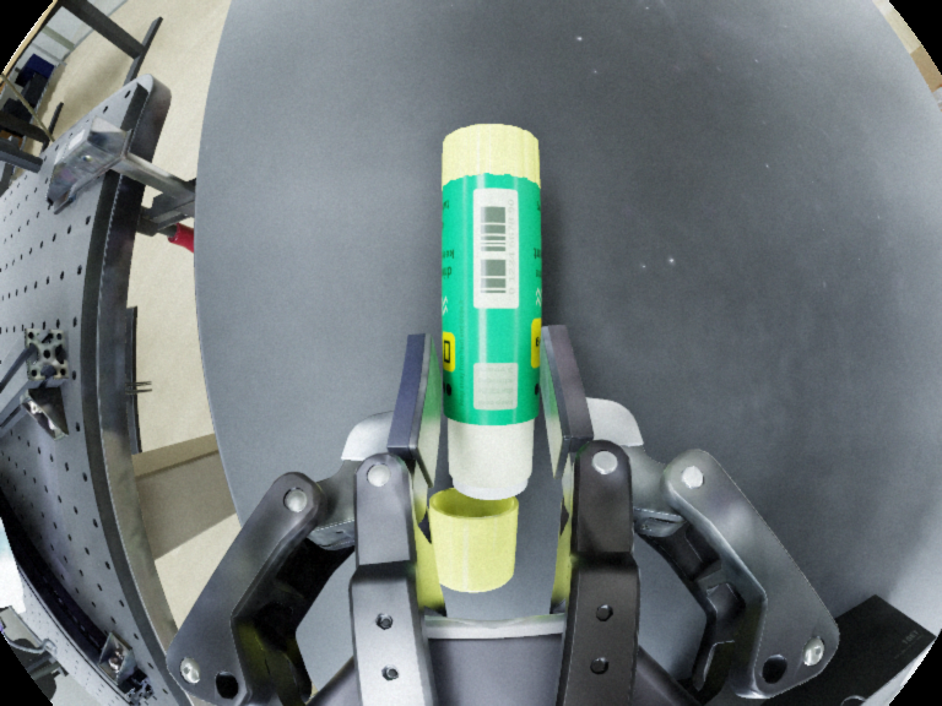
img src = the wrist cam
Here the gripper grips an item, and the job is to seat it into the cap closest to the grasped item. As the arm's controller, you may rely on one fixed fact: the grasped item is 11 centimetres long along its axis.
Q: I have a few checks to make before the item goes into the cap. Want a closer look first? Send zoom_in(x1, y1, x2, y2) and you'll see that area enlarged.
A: zoom_in(260, 210, 670, 620)
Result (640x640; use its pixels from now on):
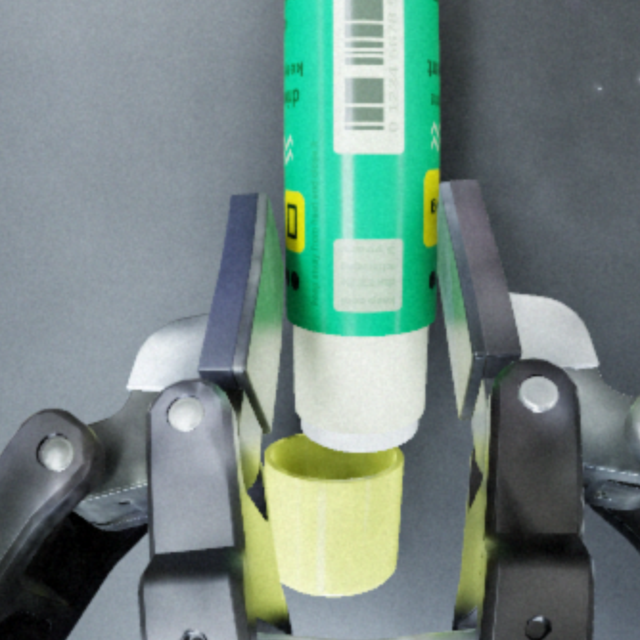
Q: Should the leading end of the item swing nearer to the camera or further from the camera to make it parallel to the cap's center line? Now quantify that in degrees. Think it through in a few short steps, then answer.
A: If it were straight, the item would be seen about 71° from end-on
It's seen about 63° from end-on
Its rear end leans 71 - 63 = 8° nearer to the camera, so its leading end points further from the camera
Answer: 8° nearer
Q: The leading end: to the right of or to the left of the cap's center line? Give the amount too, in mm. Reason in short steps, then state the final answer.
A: Leading end at (359, 425), cap at (333, 454)
Gap along the axis ≈ 8.0 mm
Pushed straight in, it lands at (358, 459)
Its miss has a component of 24.6 px to the right
Scale that way ≈ 4.59 px/mm
Offset = 24.6 / 4.59 = 5.4 mm
Answer: 5.4 mm right
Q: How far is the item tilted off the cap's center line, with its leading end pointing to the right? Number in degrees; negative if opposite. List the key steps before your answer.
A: Leading end at (359, 425)
50 mm back along its center line: (361, 189)
If it were straight, that would be at (363, 189)
The difference has a component of 2.7 px to the left
At about 5.03 px/mm, that's 2.7 / 5.03 = 0.5 mm
Its rear end leans asin(0.5 / 50) = 1° that way, so its leading end points to the right
Answer: 1
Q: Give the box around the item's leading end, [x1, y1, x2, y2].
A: [301, 402, 417, 454]
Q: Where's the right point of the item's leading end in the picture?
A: (417, 425)
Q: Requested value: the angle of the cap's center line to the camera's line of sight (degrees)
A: 68
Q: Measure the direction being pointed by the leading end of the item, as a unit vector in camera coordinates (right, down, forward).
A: [0.00, 0.99, 0.12]
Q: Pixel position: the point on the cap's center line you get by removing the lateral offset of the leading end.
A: (334, 420)
